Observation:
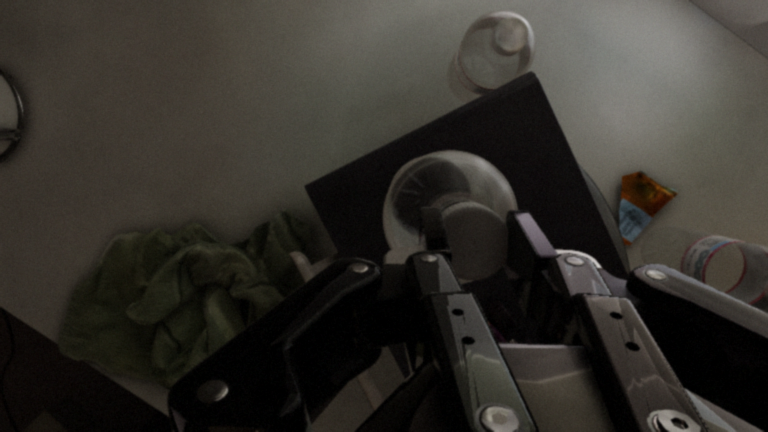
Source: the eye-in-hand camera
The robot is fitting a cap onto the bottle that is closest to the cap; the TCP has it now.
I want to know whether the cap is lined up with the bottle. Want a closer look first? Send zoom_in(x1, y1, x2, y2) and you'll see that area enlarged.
zoom_in(380, 150, 520, 290)
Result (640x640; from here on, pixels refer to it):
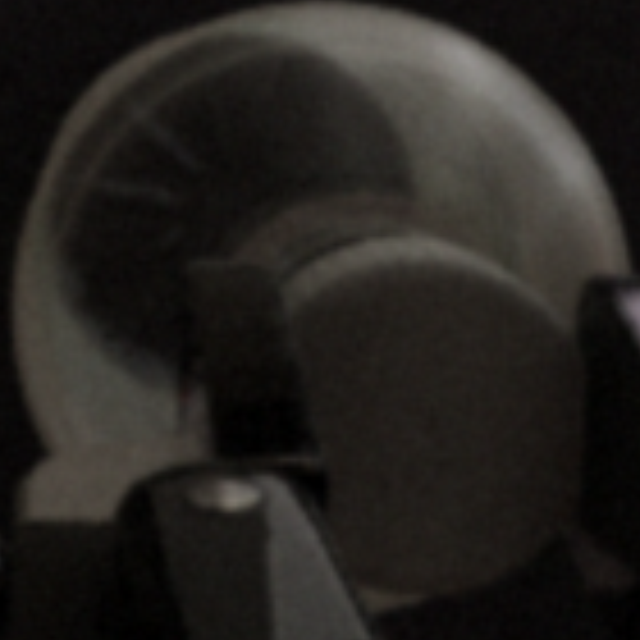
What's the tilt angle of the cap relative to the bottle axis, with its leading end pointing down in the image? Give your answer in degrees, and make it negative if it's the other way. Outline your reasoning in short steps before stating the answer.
Leading end at (398, 402)
10 mm back along its center line: (418, 423)
If it were straight, that would be at (417, 424)
The difference has a component of 1.0 px up in the image
At about 12.66 px/mm, that's 1.0 / 12.66 = 0.1 mm
Its back end leans asin(0.1 / 10) = 1° that way, so its leading end points down in the image
So: 1
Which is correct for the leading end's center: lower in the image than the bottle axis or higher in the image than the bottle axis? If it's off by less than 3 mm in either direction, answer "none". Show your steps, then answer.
Leading end at (398, 402), bottle at (361, 356)
Gap along the axis ≈ 13.4 mm
Pushed straight on, it lands at (376, 377)
Its miss has a component of 20.4 px down in the image
Scale that way ≈ 11.15 px/mm
Offset = 20.4 / 11.15 = 1.8 mm
So: none
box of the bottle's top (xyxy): [201, 195, 523, 513]
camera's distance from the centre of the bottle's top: 19.1 cm
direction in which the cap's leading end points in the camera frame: [0.02, -0.11, 0.99]
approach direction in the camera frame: [0.03, -0.12, 0.99]
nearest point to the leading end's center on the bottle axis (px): (382, 380)
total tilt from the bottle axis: 1°
